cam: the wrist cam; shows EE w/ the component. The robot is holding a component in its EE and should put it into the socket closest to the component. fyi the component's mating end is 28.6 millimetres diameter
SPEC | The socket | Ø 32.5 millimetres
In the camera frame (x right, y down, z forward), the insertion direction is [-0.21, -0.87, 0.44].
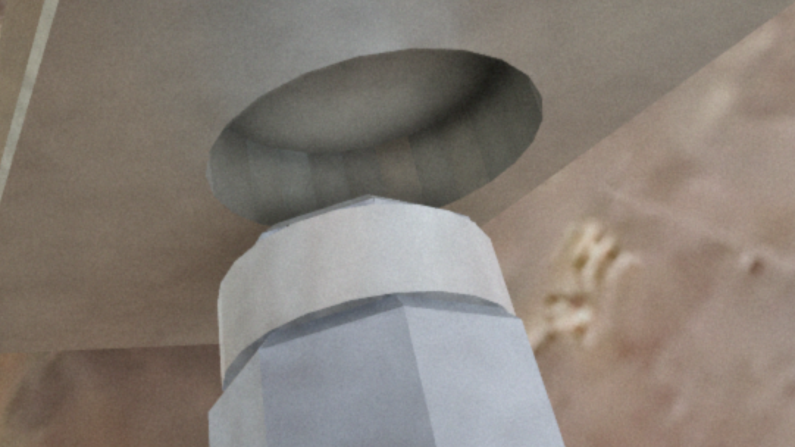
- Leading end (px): (355, 264)
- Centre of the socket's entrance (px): (379, 157)
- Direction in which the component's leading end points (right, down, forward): [-0.19, -0.78, 0.60]
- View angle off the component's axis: 58.4°
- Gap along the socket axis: 6.3 mm
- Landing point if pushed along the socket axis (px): (344, 212)
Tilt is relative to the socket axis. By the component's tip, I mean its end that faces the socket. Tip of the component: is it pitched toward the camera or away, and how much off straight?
Away, 11.0°
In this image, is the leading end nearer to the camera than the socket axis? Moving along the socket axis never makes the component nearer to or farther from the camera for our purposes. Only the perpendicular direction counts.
No
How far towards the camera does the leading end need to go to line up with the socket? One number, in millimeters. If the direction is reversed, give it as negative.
10.5
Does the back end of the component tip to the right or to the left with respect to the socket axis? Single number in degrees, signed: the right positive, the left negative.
-0.3
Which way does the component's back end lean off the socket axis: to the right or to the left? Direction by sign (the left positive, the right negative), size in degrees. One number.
0.3
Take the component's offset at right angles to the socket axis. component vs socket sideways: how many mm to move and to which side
4.7 mm, right
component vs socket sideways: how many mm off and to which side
4.7 mm, left
